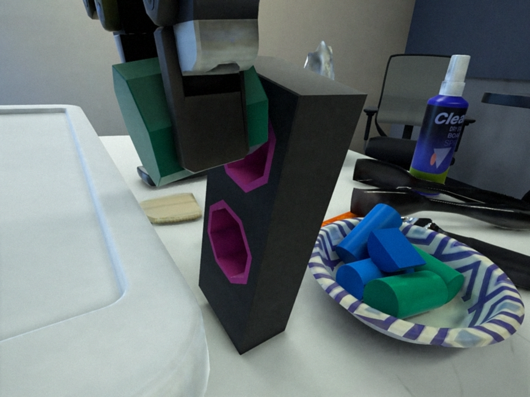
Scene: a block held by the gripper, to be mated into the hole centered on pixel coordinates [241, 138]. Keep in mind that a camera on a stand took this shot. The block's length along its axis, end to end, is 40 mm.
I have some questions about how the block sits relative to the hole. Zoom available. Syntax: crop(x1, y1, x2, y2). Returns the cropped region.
crop(110, 0, 420, 310)
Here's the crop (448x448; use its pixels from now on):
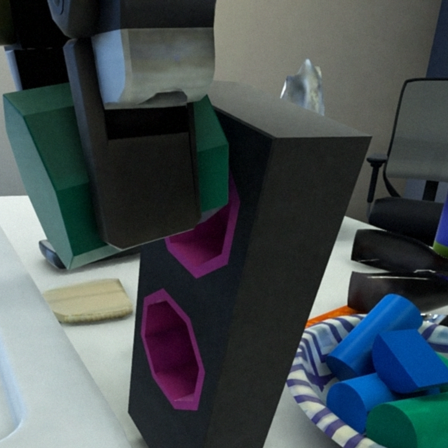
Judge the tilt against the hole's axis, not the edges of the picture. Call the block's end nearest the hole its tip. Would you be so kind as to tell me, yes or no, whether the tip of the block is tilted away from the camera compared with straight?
No
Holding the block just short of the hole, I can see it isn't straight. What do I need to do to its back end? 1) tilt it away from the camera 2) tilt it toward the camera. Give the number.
2
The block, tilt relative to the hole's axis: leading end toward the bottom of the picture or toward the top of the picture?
Up
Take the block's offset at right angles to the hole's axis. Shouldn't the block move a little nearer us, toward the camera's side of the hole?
No
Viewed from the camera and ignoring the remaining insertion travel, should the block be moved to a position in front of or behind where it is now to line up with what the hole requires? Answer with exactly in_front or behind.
behind
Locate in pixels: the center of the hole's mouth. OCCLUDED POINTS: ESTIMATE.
(190, 199)
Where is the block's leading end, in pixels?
(188, 147)
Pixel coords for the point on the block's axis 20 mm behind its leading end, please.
(118, 166)
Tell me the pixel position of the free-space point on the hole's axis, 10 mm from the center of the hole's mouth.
(162, 202)
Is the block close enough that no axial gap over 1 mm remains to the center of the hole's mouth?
No
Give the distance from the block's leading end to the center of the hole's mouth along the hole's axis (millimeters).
10
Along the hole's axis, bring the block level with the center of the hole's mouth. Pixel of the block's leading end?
(220, 147)
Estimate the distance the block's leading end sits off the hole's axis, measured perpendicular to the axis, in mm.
24
